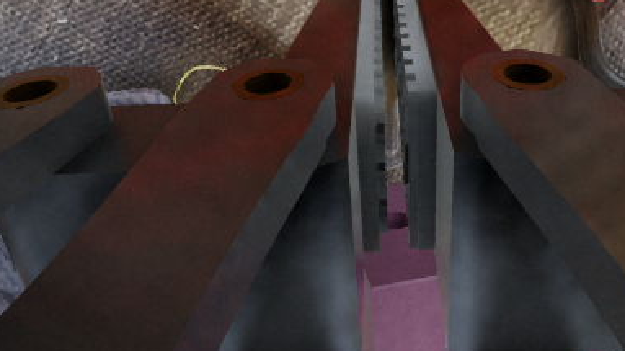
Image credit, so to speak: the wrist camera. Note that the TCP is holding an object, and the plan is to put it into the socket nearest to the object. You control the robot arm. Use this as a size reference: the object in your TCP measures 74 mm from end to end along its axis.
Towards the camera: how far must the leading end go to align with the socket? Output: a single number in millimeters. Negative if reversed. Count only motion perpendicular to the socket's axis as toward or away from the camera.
-8.2

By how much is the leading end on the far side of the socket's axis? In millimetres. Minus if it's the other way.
-8.2

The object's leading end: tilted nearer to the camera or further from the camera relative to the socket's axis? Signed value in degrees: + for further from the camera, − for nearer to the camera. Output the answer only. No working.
+18.0

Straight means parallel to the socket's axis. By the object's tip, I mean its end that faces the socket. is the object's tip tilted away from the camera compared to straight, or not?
yes

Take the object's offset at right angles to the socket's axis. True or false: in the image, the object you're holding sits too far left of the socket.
True

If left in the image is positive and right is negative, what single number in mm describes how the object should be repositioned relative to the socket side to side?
-0.7 mm

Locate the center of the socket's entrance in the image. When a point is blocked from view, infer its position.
(395, 220)

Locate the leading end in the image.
(391, 162)

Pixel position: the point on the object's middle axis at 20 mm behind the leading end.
(389, 94)

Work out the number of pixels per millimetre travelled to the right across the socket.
3.8

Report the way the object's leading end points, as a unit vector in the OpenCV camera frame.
[0.03, 0.85, 0.52]

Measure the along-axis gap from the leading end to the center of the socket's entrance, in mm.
20.4

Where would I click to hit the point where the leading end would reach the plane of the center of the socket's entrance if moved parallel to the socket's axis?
(392, 237)

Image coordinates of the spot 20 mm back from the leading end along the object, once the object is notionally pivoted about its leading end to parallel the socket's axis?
(388, 82)
